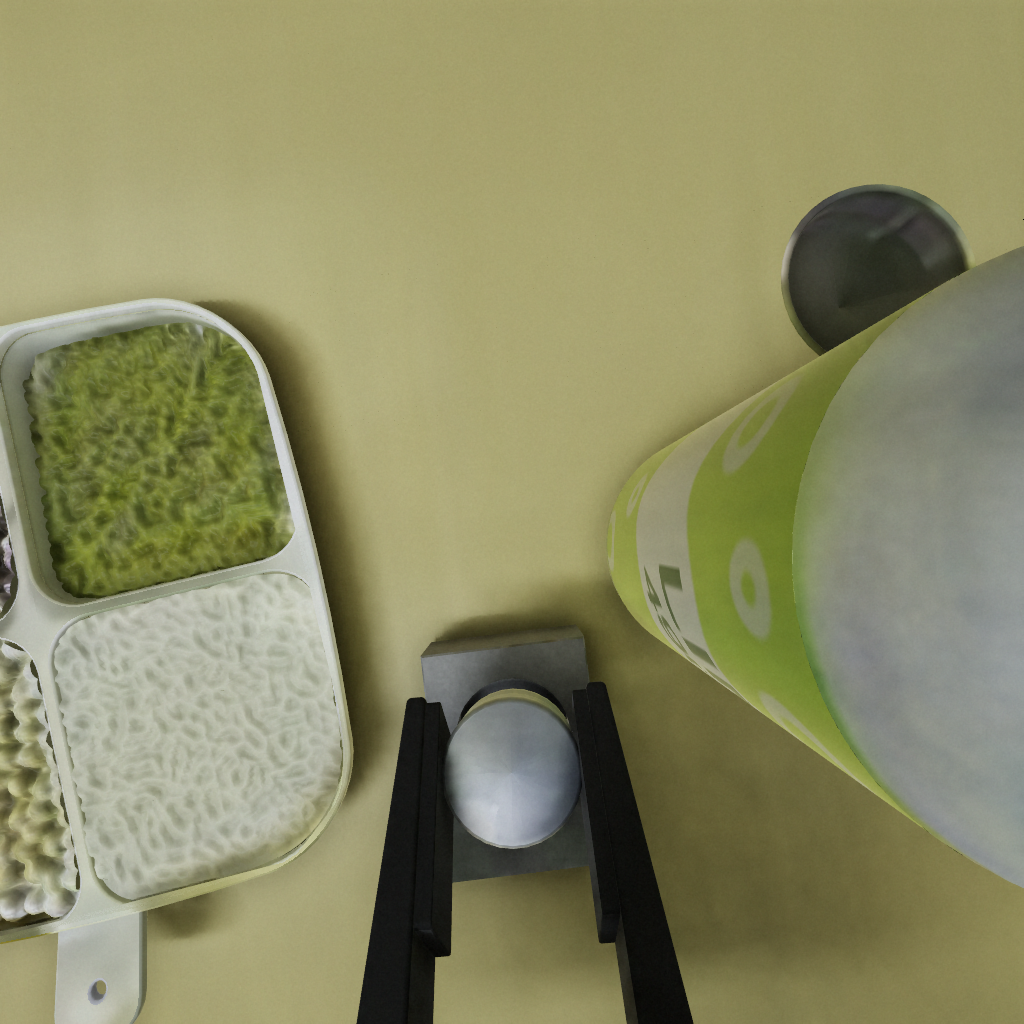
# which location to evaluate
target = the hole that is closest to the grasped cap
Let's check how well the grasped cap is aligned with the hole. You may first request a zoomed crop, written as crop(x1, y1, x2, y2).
crop(370, 630, 630, 890)
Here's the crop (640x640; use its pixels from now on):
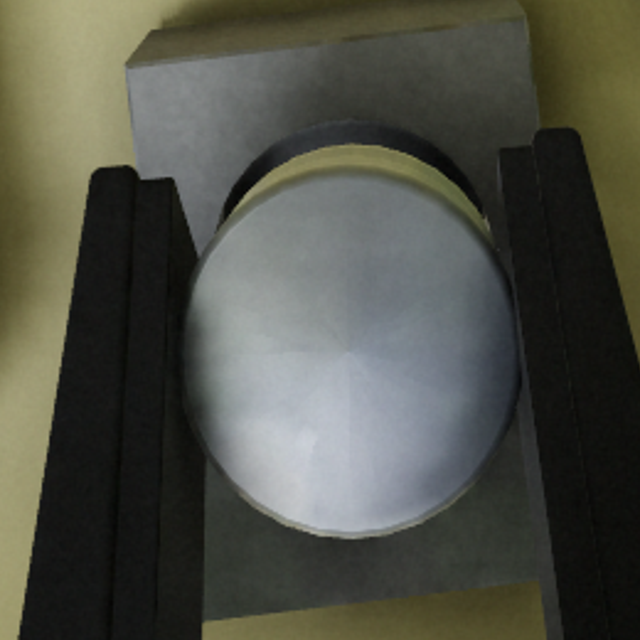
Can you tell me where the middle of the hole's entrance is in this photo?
[353, 261]
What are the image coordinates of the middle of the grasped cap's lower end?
[355, 298]
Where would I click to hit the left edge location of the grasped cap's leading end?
[206, 296]
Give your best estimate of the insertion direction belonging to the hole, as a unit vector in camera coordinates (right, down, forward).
[0.00, 0.04, 1.00]
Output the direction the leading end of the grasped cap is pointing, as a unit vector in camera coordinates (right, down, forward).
[0.03, 0.19, 0.98]
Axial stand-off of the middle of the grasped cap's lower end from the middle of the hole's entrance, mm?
22.9 mm
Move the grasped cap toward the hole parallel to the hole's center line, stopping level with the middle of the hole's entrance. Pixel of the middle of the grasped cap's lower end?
[355, 225]
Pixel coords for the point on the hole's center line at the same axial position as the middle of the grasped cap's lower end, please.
[352, 340]
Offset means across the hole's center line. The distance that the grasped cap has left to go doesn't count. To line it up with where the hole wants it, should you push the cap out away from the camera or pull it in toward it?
Push out
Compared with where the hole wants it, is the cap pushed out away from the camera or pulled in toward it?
Pulled in
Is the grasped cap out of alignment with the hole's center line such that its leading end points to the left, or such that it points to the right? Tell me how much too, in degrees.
2 deg right
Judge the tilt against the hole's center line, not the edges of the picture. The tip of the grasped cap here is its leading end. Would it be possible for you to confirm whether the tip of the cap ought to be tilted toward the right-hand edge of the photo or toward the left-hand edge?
It ought to be tilted toward the left-hand edge.
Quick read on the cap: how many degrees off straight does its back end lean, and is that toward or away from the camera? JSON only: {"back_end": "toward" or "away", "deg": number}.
{"back_end": "toward", "deg": 9}
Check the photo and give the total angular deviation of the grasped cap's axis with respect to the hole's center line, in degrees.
9
